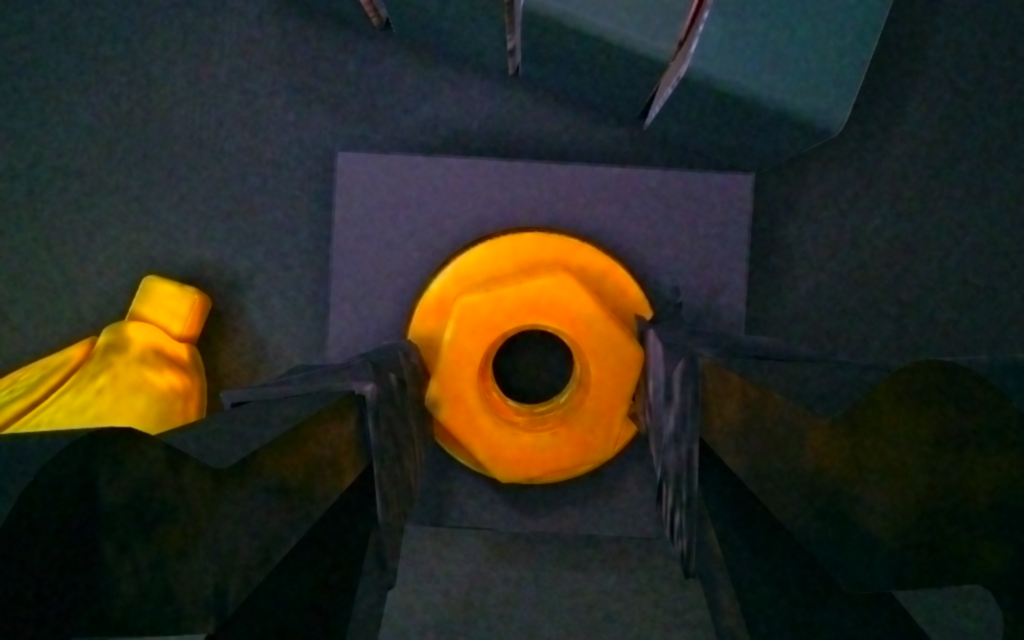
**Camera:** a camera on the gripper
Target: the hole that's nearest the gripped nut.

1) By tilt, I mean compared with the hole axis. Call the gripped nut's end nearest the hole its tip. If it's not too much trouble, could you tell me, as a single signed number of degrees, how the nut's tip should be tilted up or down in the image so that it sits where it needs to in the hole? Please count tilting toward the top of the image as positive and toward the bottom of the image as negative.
-7°
